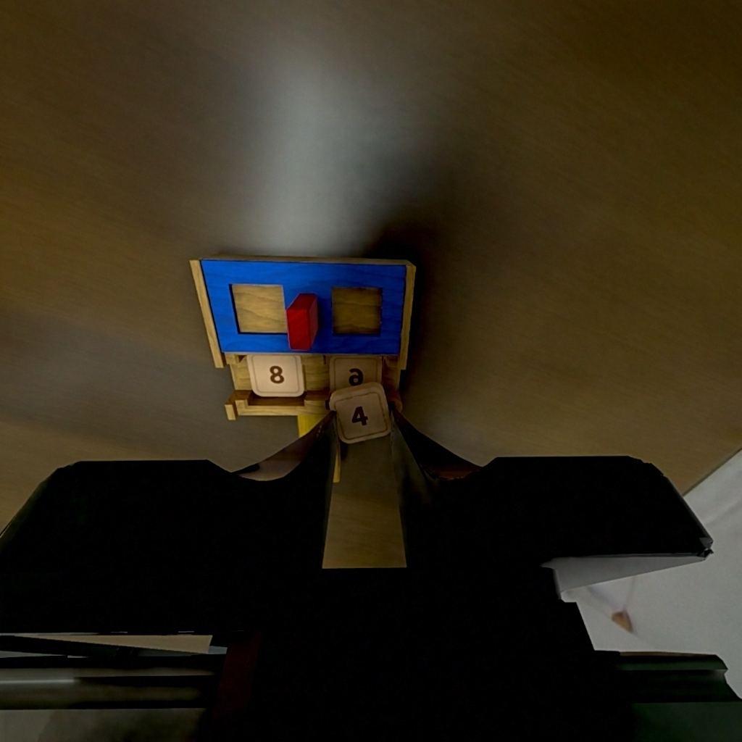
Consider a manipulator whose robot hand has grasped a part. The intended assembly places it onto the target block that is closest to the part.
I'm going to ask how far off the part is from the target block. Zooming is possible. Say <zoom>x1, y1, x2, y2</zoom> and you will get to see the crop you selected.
<zoom>300, 330, 450, 480</zoom>
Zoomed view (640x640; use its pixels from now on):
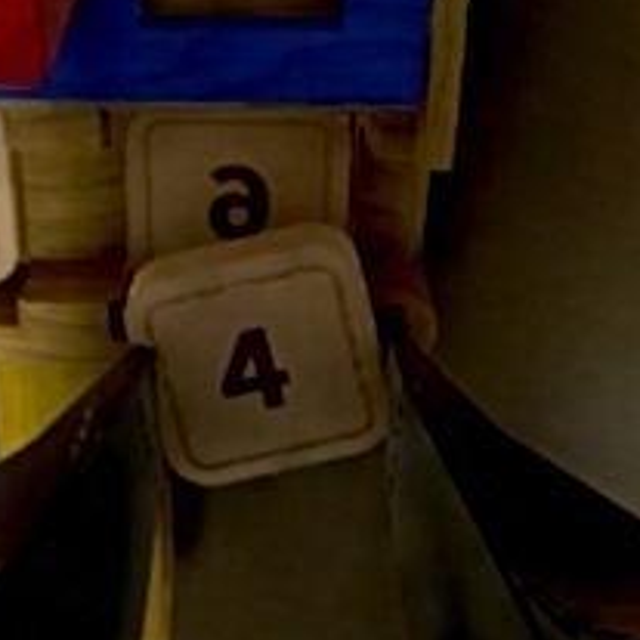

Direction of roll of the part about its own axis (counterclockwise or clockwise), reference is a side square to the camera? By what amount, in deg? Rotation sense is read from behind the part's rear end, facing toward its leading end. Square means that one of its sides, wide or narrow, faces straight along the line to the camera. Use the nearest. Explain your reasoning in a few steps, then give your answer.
Across its leading end, its midline runs from (152, 367) to (372, 315)
Square to the camera, that would run from (147, 338) to (374, 344)
So it's rolled about 16° counterclockwise
Answer: counterclockwise, 16 degrees

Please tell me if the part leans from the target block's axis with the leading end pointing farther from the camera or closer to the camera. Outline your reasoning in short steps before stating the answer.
If it were straight, the part would be seen about 35° from end-on
It's seen about 26° from end-on
Its rear end leans 35 - 26 = 9° closer to the camera, so its leading end points farther from the camera
Answer: farther

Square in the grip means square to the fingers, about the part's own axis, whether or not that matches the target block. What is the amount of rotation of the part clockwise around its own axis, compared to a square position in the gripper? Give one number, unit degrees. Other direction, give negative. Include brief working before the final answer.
Across its leading end, its midline runs from (152, 367) to (372, 315)
Square in the fingers, that would run from (147, 343) to (375, 339)
So it's rolled about 13° counterclockwise
Answer: -13

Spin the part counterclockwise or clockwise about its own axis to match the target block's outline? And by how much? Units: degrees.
clockwise, 15 degrees

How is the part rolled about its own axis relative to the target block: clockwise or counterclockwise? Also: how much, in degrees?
counterclockwise, 15 degrees

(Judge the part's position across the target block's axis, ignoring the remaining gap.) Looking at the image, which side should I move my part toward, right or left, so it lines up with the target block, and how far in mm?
Left, 3.0 mm

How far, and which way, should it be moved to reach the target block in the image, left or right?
3.0 mm left

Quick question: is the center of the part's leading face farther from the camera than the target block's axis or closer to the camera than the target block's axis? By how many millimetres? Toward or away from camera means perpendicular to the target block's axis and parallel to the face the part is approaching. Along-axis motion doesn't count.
farther, 14.0 mm

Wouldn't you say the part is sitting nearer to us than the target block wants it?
No
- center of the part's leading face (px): (261, 341)
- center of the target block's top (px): (237, 202)
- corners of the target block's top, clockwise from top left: (119, 98), (355, 100), (345, 297), (127, 296)
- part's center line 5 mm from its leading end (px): (261, 359)
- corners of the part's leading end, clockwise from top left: (119, 265), (346, 211), (397, 414), (182, 463)
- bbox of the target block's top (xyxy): [119, 98, 355, 297]
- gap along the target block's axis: 10.1 mm
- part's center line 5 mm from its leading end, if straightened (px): (262, 365)
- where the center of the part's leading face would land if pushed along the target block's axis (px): (260, 296)
